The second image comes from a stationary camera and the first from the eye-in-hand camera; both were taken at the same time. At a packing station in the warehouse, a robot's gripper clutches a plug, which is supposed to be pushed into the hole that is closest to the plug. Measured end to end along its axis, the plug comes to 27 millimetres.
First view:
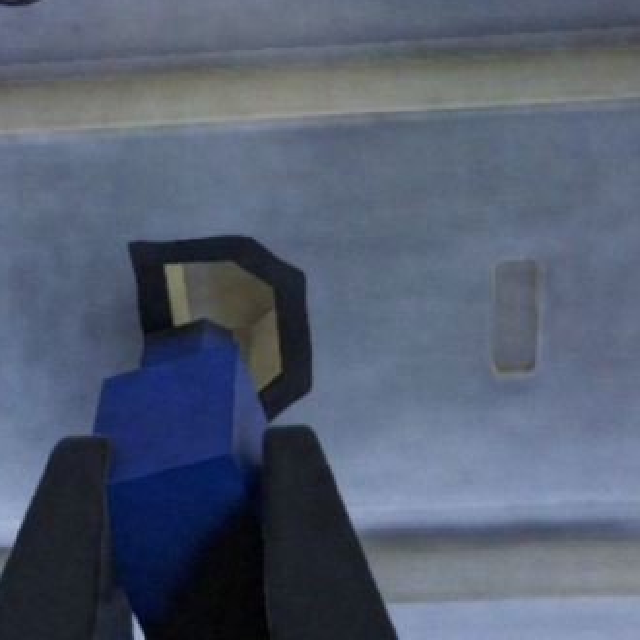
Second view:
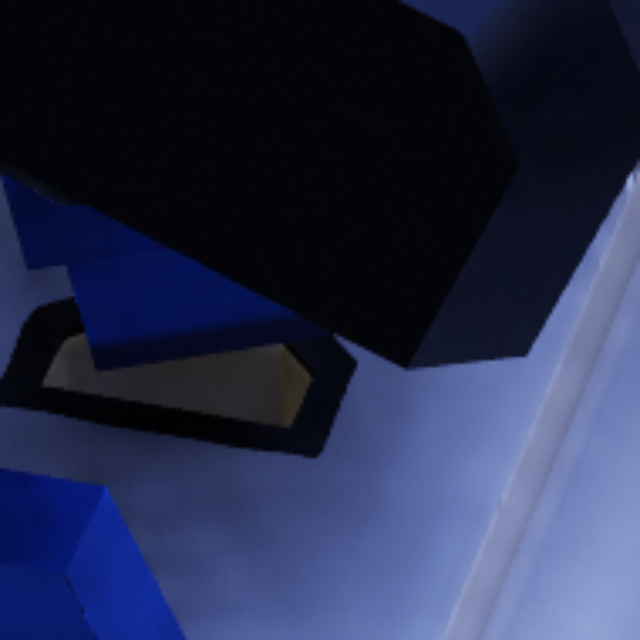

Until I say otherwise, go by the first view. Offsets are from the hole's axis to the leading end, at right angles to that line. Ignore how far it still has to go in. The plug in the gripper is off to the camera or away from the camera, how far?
Away from the camera, 2.9 mm.
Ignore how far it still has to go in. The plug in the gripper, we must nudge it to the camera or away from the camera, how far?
To the camera, 2.9 mm.
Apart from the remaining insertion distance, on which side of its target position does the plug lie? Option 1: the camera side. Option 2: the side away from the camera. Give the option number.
2
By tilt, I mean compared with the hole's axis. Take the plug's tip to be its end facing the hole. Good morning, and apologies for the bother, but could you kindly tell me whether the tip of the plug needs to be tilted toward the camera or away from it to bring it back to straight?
Toward
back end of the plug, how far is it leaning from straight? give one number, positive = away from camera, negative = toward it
-13°
